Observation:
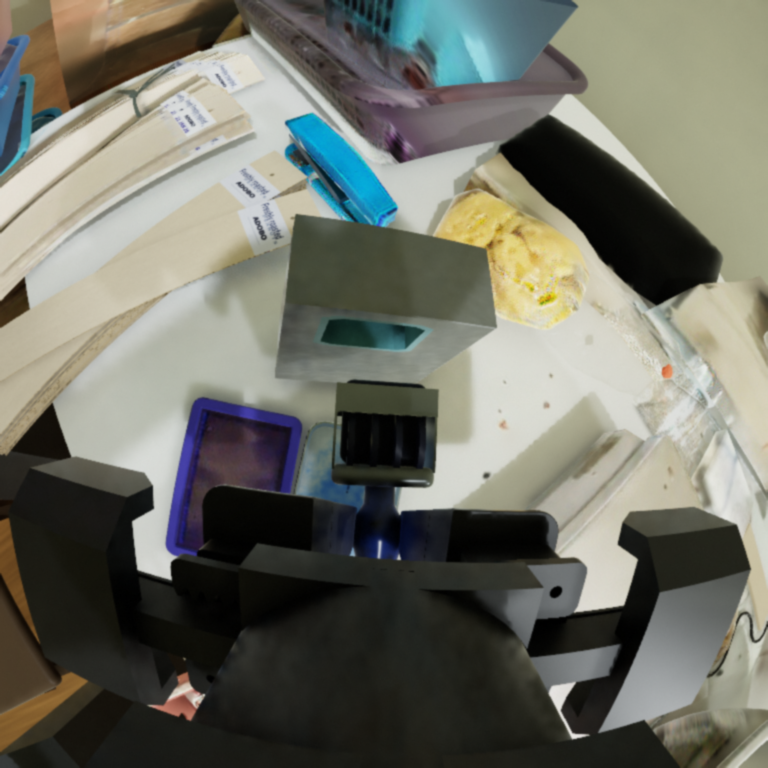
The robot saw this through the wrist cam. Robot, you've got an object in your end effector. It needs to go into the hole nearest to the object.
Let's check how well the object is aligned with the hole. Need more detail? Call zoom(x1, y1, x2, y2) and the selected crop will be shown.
zoom(200, 190, 610, 600)
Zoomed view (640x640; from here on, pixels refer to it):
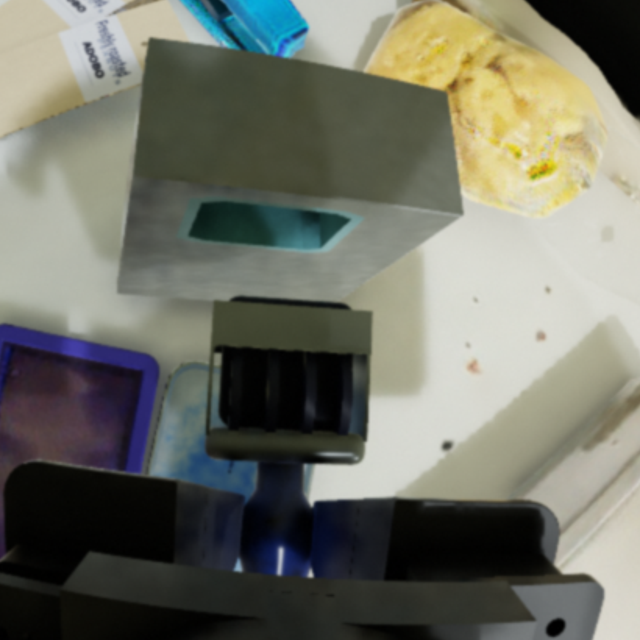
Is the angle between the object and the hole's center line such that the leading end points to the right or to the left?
Right
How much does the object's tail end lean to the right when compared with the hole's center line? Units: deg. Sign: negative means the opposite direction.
-3
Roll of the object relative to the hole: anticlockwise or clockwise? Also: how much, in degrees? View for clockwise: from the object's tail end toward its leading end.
10° anticlockwise
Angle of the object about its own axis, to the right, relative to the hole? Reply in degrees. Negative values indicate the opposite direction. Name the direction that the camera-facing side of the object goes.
-10
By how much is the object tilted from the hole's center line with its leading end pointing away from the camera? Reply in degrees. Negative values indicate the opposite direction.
-5
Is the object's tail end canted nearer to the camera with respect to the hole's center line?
No
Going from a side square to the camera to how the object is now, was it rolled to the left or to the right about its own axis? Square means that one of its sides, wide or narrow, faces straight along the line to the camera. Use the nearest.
Right
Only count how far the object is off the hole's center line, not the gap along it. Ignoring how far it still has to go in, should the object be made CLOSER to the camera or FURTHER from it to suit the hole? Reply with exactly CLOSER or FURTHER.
FURTHER
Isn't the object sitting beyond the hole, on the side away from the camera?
No
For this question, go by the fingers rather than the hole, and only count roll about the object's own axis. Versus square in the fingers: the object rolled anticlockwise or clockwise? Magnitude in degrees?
6° clockwise
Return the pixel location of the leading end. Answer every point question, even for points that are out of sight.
(289, 301)
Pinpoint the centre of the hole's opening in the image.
(266, 227)
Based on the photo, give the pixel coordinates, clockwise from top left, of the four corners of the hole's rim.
(203, 198), (354, 216), (317, 251), (186, 238)
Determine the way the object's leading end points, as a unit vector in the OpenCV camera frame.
[0.05, -0.98, 0.17]
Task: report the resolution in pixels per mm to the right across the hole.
3.3
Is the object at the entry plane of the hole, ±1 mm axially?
No
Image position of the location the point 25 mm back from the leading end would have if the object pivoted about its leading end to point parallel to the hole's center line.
(290, 395)
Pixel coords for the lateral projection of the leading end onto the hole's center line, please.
(266, 313)
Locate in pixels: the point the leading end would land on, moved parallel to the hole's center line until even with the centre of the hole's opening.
(288, 210)
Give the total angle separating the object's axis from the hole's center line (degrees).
6
